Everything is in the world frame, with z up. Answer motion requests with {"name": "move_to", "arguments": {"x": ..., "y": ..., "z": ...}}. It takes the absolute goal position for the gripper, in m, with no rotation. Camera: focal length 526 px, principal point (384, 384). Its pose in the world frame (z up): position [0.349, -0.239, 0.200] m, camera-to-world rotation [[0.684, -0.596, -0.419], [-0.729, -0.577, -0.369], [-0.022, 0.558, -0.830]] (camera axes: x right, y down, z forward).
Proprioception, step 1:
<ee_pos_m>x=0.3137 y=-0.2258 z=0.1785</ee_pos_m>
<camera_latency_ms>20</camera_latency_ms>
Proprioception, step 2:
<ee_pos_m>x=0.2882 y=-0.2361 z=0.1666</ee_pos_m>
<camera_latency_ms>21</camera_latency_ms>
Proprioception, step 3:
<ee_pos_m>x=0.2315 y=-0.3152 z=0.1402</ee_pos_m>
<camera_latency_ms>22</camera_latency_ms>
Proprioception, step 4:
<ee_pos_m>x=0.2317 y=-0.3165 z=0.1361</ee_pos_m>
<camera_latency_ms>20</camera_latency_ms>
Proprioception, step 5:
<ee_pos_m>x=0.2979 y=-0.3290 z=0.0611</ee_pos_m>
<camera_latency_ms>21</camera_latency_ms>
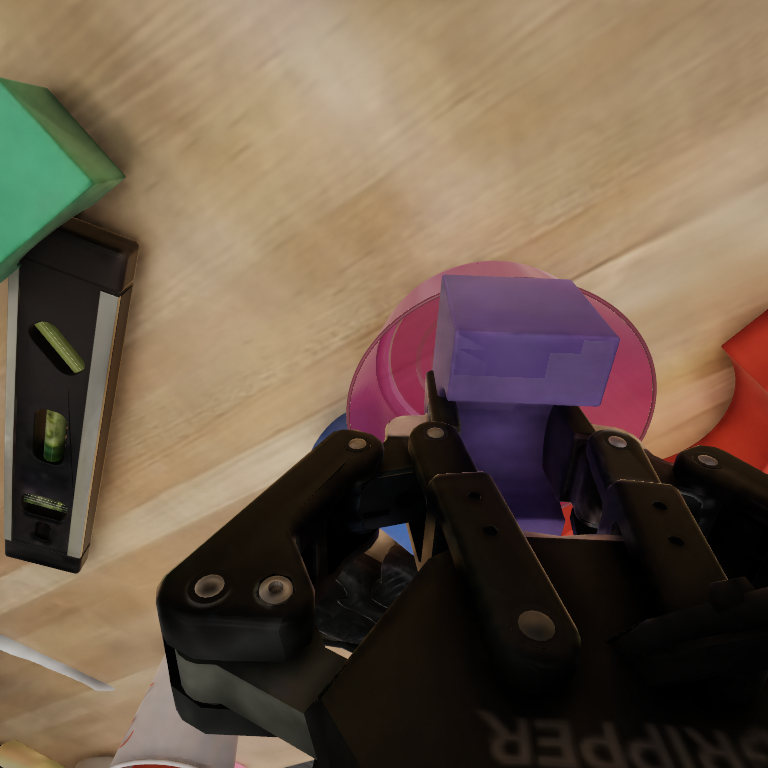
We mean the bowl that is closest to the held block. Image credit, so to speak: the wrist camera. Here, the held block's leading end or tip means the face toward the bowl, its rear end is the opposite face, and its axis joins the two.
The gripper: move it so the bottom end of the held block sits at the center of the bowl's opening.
{"name": "move_to", "arguments": {"x": 0.2822, "y": -0.3582, "z": 0.0376}}
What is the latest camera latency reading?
21 ms
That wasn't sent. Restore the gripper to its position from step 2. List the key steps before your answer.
Now at x=0.2979 y=-0.3290 z=0.0611
Move by x=-0.0097 y=0.0929 z=0.1055
x: 0.2979 - 0.0097 = 0.2882
y: -0.3290 + 0.0929 = -0.2361
z: 0.0611 + 0.1055 = 0.1666
=> {"name": "move_to", "arguments": {"x": 0.2882, "y": -0.2361, "z": 0.1666}}
